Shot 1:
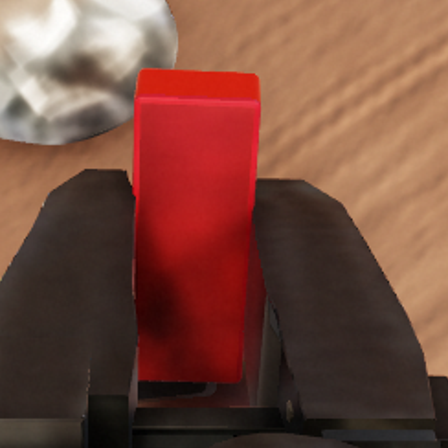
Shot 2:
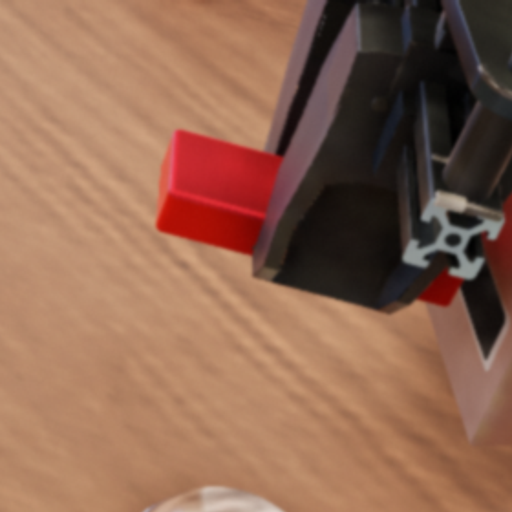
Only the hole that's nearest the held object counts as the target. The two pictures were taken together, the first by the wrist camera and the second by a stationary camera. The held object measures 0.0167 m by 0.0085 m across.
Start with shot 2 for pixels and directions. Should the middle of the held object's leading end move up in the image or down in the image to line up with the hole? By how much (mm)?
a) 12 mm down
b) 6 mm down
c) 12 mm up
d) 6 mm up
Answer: b
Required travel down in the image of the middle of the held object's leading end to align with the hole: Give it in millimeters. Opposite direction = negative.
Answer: 6
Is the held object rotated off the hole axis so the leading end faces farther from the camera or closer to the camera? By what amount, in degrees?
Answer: 5° closer
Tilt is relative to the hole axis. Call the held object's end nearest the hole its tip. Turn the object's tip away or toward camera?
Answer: away
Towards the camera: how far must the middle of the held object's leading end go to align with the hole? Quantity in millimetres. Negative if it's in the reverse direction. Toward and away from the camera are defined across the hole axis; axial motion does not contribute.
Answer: 3
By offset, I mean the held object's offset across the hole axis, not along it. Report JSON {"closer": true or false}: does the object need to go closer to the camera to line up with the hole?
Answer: {"closer": true}
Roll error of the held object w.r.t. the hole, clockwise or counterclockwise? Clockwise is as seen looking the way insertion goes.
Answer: counterclockwise
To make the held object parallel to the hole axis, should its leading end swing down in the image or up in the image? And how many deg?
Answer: 15° up
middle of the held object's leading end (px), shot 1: (186, 364)
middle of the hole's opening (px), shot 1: (148, 376)
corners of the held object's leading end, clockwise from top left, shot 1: (133, 343), (241, 347), (241, 386), (129, 382)
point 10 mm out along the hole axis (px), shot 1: (134, 323)
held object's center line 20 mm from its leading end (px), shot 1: (191, 259)
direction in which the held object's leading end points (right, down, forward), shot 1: [-0.07, 0.87, 0.49]
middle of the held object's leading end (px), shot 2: (457, 257)
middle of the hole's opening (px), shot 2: (480, 295)
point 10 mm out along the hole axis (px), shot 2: (421, 295)
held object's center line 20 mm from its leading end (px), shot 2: (339, 225)
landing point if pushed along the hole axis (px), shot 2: (472, 257)
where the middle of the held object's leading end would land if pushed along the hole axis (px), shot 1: (189, 378)
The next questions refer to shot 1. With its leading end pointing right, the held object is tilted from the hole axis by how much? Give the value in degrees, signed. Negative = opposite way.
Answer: -12
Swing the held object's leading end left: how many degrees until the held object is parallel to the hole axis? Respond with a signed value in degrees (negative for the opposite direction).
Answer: -12
